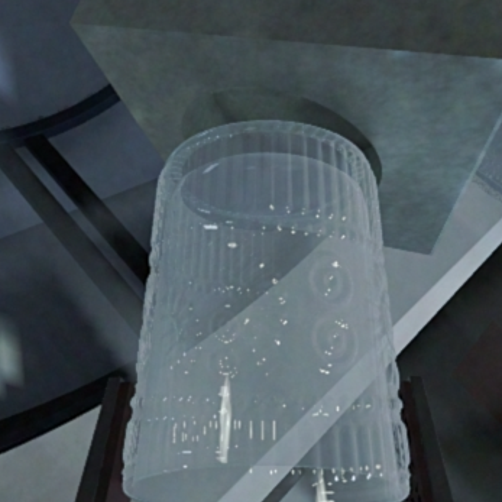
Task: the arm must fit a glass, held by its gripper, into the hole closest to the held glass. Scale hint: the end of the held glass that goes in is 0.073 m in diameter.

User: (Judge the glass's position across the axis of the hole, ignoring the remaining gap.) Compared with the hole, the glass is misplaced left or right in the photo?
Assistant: Left

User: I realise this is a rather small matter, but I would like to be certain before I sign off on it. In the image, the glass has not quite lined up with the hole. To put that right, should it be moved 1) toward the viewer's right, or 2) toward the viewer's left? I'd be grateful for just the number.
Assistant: 1

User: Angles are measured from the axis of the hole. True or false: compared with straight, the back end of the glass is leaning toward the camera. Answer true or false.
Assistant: true

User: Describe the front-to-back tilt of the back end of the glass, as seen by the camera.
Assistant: Leaning toward the camera

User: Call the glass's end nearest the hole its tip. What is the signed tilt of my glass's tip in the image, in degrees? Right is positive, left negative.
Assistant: -16°

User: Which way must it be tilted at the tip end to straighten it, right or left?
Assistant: right

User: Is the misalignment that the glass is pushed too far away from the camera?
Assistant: No

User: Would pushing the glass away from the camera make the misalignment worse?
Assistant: No
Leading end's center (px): [266, 179]
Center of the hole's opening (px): [279, 160]
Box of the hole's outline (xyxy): [181, 86, 382, 210]
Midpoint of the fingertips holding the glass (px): [264, 392]
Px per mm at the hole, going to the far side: 1.4
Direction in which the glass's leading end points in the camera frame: [0.01, -0.97, 0.26]
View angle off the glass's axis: 61°
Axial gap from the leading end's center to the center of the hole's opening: 12.3 mm
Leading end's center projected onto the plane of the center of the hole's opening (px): [276, 148]
